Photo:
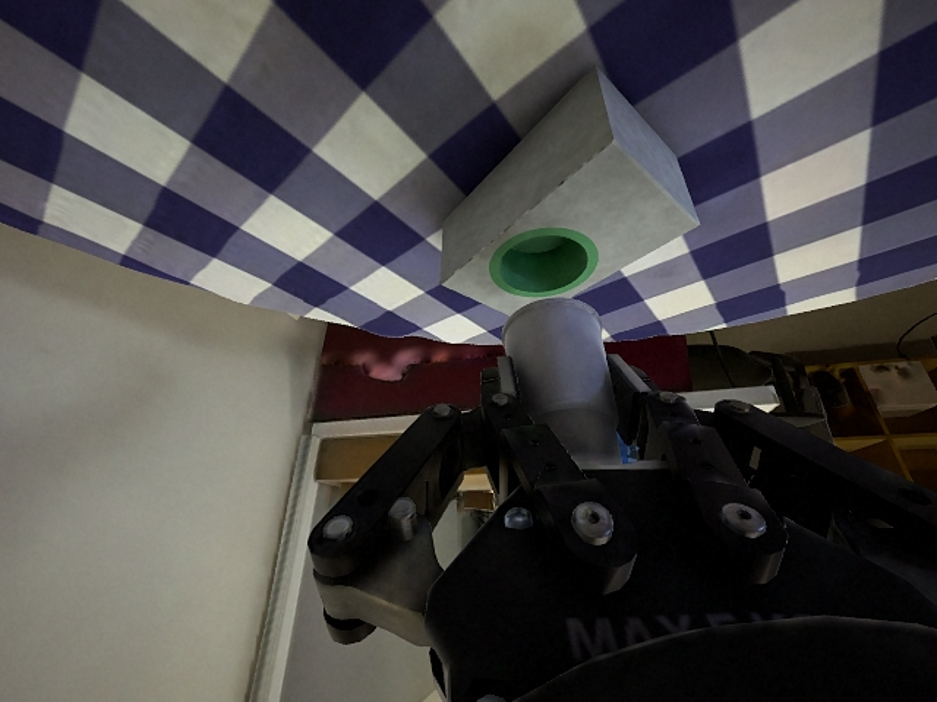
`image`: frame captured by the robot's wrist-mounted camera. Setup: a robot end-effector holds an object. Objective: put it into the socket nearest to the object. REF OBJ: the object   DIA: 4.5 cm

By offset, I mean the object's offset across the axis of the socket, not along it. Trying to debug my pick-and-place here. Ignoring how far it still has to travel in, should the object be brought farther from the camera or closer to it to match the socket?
Farther

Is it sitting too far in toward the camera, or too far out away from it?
Too far in toward the camera

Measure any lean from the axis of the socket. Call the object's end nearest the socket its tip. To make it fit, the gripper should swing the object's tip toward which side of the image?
Right

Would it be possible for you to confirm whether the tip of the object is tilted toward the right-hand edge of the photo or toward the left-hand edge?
It is tilted toward the left-hand edge.

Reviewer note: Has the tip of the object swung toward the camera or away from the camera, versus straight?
The tip has swung 12° away from the camera.

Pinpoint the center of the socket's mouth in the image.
(542, 266)

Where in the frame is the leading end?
(550, 333)

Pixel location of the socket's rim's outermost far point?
(545, 291)

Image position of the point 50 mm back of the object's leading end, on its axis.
(566, 432)

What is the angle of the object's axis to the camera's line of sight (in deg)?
49°

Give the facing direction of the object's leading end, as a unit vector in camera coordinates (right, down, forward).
[0.01, -0.78, 0.63]

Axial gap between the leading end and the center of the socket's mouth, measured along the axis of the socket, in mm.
43 mm

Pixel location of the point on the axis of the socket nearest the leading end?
(549, 338)

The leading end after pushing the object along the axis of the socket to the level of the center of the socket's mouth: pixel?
(543, 259)

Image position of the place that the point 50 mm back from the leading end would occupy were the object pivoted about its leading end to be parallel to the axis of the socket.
(561, 441)
